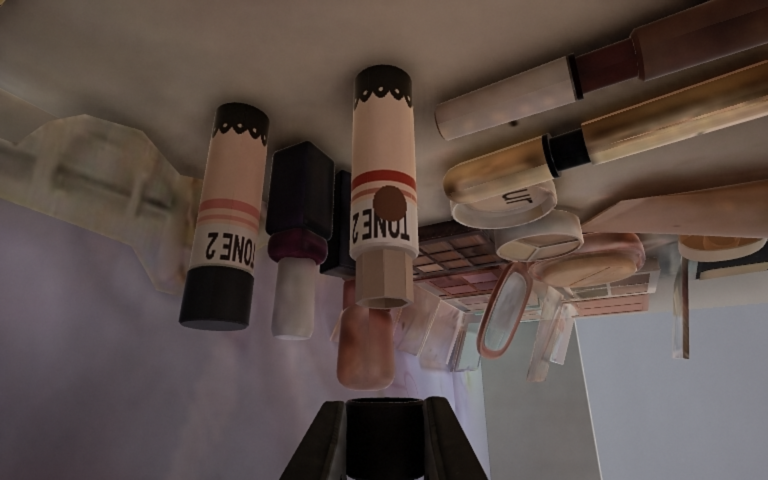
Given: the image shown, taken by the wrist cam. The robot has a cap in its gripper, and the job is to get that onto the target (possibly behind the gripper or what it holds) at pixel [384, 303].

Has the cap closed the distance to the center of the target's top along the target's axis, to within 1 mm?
No
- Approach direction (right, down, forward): [-0.01, -0.93, 0.36]
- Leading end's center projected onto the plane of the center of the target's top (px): (384, 304)
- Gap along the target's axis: 23.7 mm
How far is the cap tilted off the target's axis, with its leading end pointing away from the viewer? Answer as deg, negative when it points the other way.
-5
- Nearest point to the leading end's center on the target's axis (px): (385, 399)
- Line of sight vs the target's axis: 77 degrees
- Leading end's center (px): (385, 399)
